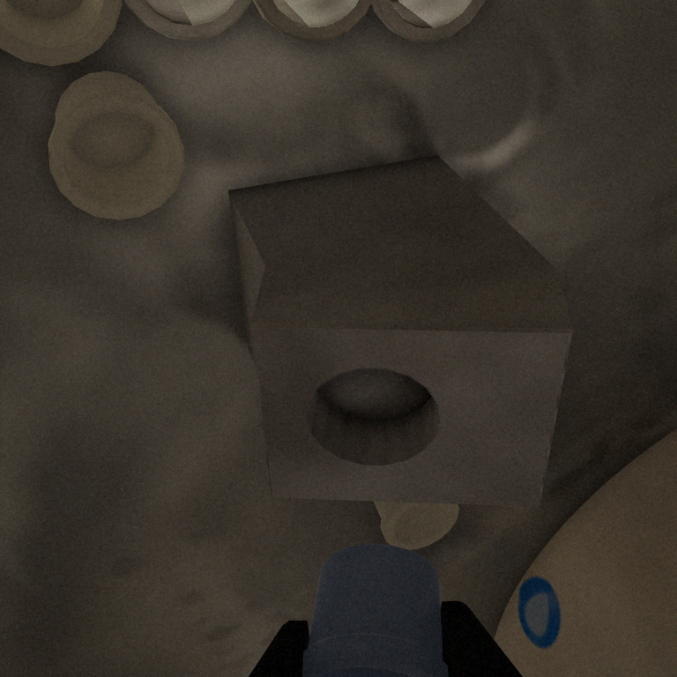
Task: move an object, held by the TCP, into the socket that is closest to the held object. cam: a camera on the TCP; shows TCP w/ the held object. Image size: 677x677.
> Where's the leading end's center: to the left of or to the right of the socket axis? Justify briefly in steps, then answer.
Leading end at (379, 575), socket at (372, 419)
Gap along the axis ≈ 21.9 mm
Pushed straight in, it lands at (383, 461)
Its miss has a component of 12.6 px to the right
Scale that way ≈ 6.34 px/mm
Offset = 12.6 / 6.34 = 2.0 mm
So: right
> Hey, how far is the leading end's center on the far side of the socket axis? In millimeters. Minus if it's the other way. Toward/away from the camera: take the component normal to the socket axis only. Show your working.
Leading end at (379, 575), socket at (372, 419)
Gap along the axis ≈ 21.9 mm
Pushed straight in, it lands at (383, 461)
Its miss has a component of 41.3 px further from the camera
Scale that way ≈ 4.52 px/mm
Offset = 41.3 / 4.52 = 9.1 mm
So: 9.1
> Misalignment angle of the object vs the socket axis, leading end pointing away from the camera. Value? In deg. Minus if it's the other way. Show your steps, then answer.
If it were straight, the object would be seen about 54° from end-on
It's seen about 59° from end-on
Its rear end leans 59 - 54 = 5° further from the camera, so its leading end points nearer to the camera
So: -5
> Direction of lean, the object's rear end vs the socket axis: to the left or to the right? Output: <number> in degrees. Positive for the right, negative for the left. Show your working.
Leading end at (379, 575)
10 mm back along its center line: (375, 643)
If it were straight, that would be at (377, 640)
The difference has a component of 1.8 px to the left
At about 7.68 px/mm, that's 1.8 / 7.68 = 0.2 mm
Its rear end leans asin(0.2 / 10) = 1° that way, so its leading end points to the right
So: -1
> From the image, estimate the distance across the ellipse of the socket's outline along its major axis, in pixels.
134 px
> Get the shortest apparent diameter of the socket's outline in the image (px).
96 px
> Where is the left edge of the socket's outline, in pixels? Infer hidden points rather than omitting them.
(306, 415)
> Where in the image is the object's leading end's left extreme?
(319, 570)
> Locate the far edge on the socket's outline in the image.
(371, 465)
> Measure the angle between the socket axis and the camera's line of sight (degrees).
43 degrees
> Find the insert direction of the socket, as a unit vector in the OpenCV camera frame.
[0.07, -0.61, 0.79]
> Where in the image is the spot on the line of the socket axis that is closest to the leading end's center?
(367, 532)
